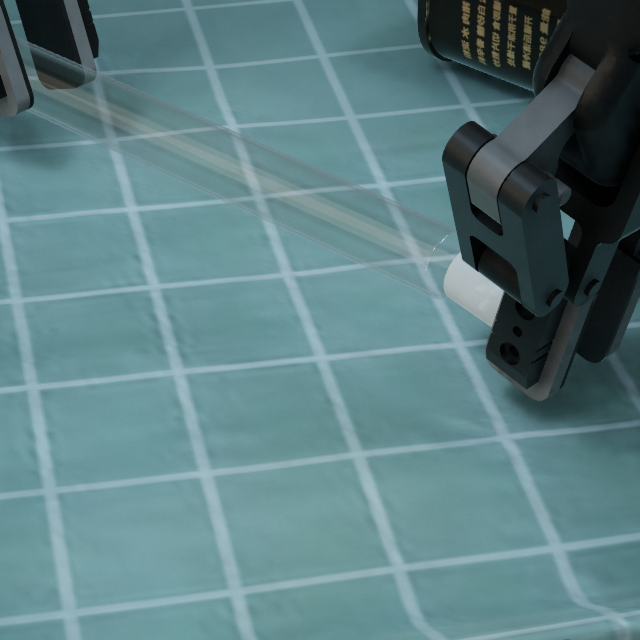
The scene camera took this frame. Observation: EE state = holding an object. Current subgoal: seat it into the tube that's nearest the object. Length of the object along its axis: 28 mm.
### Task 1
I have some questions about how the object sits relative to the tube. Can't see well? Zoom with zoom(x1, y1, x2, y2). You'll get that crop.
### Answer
zoom(410, 200, 520, 310)
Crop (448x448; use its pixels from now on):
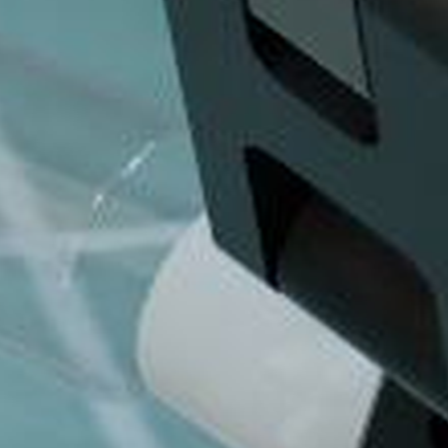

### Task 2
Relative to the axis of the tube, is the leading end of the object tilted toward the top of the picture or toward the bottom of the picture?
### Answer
up

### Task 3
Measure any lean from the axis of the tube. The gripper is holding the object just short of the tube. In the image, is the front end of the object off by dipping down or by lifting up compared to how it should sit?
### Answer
up

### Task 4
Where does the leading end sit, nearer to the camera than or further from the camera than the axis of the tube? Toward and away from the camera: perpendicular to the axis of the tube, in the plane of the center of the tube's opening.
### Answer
further

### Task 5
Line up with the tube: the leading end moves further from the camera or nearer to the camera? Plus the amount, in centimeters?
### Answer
nearer, 0.3 cm

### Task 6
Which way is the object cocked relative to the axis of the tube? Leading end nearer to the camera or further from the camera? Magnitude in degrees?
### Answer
nearer, 5°

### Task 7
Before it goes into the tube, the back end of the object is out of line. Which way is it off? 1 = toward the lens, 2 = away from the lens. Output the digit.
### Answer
2
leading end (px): (209, 287)
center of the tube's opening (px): (162, 265)
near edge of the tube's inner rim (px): (92, 234)
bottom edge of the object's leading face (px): (150, 393)
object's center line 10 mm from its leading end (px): (325, 356)
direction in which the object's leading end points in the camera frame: [-0.73, -0.46, 0.50]
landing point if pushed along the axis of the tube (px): (184, 276)
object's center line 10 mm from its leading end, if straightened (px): (325, 339)
